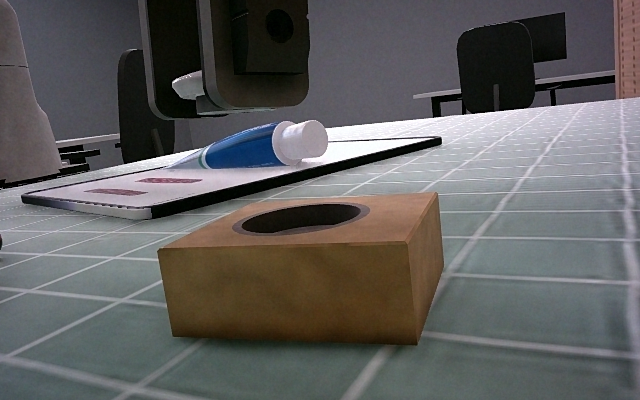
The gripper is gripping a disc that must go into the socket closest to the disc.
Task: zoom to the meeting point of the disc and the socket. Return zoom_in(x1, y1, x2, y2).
zoom_in(40, 30, 400, 390)
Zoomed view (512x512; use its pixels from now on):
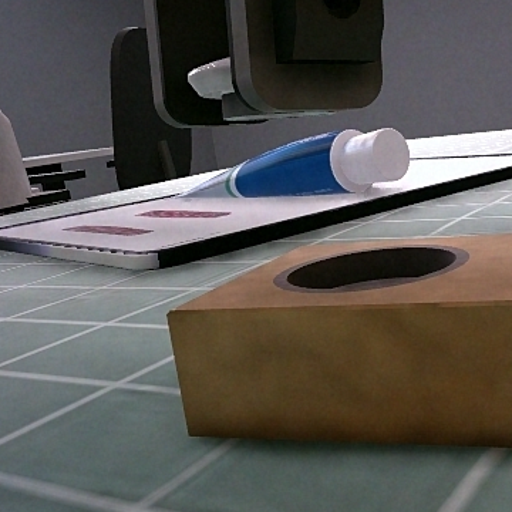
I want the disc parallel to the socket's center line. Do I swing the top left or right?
left
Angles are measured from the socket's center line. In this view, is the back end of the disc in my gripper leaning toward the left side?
No
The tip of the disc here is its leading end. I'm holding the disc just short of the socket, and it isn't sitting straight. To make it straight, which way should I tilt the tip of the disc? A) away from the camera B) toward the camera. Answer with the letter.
A
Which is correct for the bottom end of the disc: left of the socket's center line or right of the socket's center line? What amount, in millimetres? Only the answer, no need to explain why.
left, 13 mm
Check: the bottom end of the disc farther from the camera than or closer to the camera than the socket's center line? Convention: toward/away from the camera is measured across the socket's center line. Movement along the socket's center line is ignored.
closer
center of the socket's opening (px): [371, 266]
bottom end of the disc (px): [280, 116]
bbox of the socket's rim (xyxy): [286, 247, 456, 289]
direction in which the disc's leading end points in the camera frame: [0.06, 0.99, 0.12]
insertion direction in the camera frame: [0.12, 0.98, 0.18]
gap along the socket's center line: 30 mm
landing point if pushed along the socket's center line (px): [305, 284]
